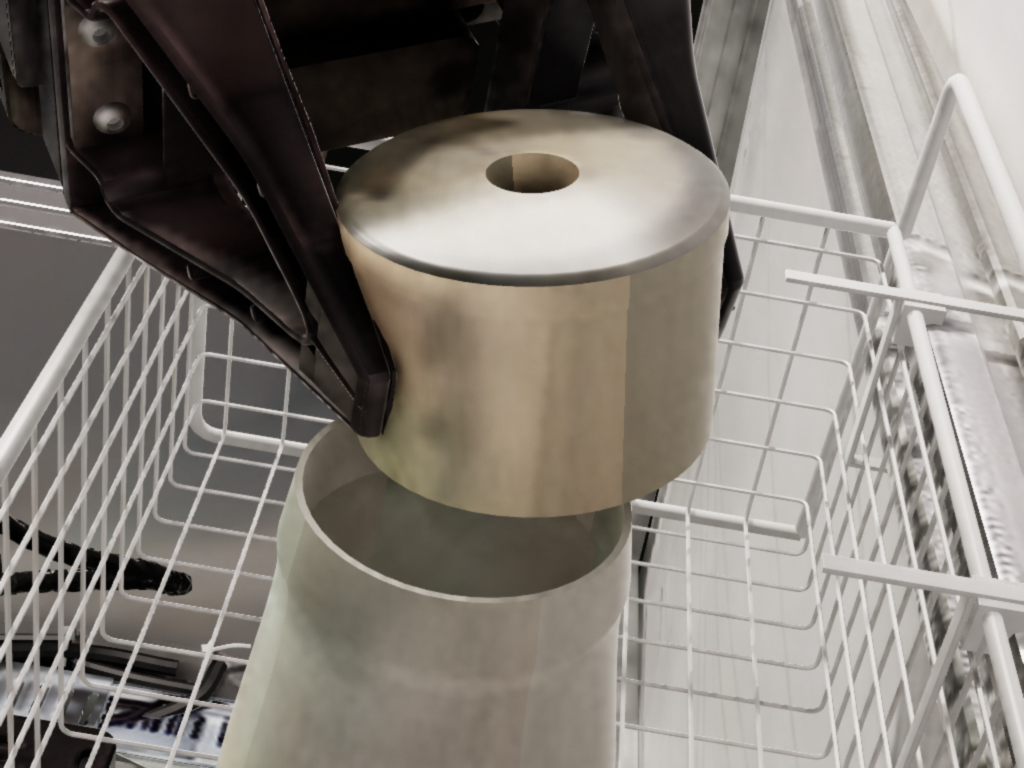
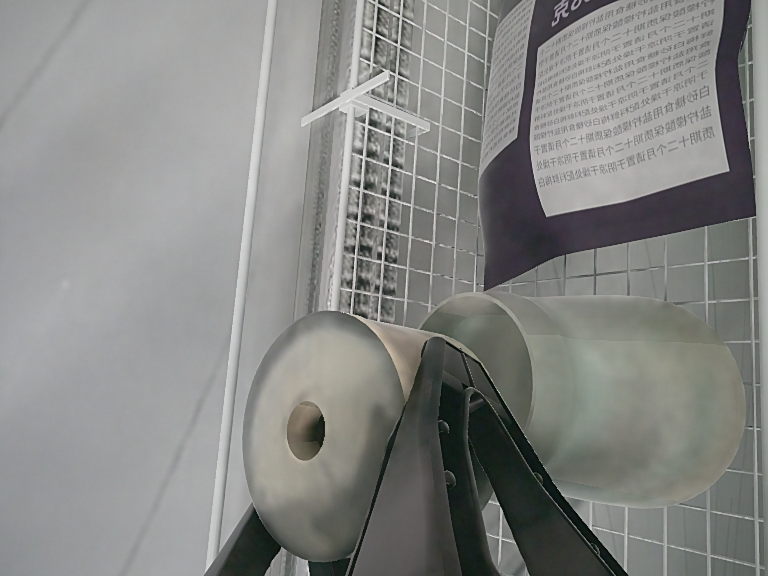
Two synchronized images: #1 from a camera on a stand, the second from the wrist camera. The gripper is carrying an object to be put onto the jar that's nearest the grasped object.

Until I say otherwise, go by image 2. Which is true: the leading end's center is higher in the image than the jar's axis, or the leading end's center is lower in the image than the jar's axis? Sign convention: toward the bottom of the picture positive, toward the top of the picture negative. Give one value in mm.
12.3
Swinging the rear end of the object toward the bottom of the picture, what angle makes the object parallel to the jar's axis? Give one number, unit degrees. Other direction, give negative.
0
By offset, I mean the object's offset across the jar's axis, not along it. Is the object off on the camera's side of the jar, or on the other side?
the other side
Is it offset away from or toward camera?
Away
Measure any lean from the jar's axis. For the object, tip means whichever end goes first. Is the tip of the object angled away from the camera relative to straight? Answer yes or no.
yes
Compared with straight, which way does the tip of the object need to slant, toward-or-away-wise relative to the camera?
Toward the camera
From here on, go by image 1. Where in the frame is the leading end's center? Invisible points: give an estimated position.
(533, 409)
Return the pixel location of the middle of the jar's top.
(466, 489)
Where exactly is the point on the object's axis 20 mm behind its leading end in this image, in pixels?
(532, 283)
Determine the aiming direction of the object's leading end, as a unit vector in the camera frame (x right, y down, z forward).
[0.01, 0.84, 0.54]
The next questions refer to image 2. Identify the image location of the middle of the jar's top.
(460, 384)
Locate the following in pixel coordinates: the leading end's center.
(417, 432)
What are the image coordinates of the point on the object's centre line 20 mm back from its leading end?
(360, 431)
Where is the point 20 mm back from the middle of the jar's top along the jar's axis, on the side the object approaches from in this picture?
(397, 378)
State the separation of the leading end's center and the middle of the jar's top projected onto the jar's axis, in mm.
6.5
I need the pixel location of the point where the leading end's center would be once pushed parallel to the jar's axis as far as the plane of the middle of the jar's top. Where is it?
(437, 433)
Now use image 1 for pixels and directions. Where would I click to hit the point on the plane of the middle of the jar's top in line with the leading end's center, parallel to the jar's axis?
(525, 446)
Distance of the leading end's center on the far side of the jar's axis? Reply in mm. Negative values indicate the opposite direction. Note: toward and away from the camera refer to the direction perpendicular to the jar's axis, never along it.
12.7
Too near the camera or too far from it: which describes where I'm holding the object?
Too far from it.
